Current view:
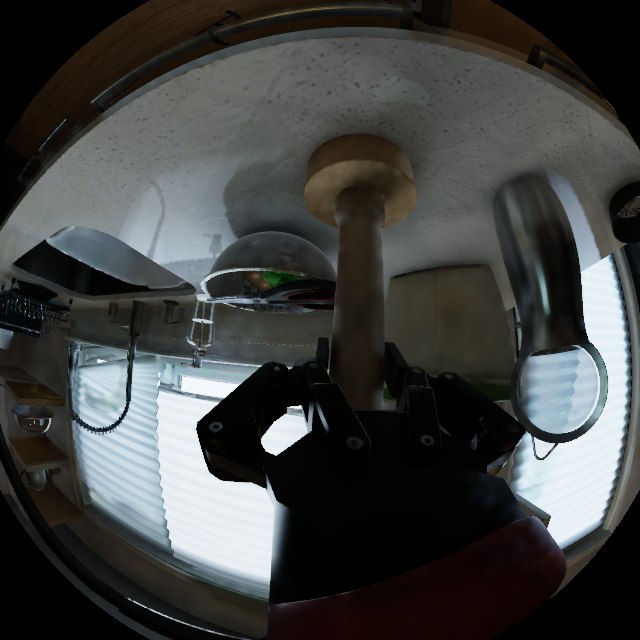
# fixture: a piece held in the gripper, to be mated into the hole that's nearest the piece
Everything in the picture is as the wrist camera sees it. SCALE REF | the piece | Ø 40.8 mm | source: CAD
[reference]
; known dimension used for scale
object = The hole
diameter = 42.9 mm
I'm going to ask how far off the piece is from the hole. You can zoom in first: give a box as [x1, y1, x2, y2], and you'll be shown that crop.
[250, 190, 480, 420]
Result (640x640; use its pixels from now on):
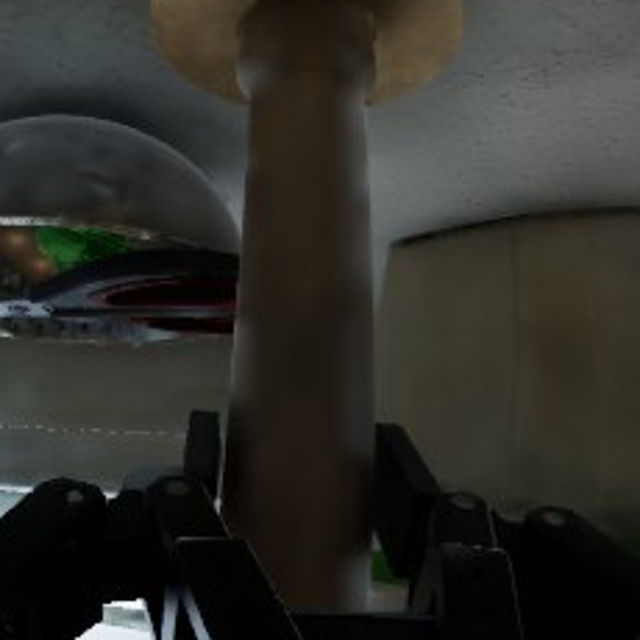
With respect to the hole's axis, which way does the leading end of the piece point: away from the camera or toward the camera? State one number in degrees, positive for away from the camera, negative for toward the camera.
+1
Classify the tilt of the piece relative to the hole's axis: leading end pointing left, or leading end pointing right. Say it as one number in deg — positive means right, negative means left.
+1
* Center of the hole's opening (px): (307, 32)
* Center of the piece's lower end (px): (306, 31)
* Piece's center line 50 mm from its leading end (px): (307, 172)
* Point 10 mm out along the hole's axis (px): (308, 57)
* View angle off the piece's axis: 50 degrees
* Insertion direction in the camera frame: [0.05, -0.98, 0.21]
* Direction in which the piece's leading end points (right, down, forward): [0.07, -0.97, 0.22]
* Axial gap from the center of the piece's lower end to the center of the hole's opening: 2.0 mm
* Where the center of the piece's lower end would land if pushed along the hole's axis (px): (305, 26)
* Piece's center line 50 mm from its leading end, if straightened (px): (310, 174)
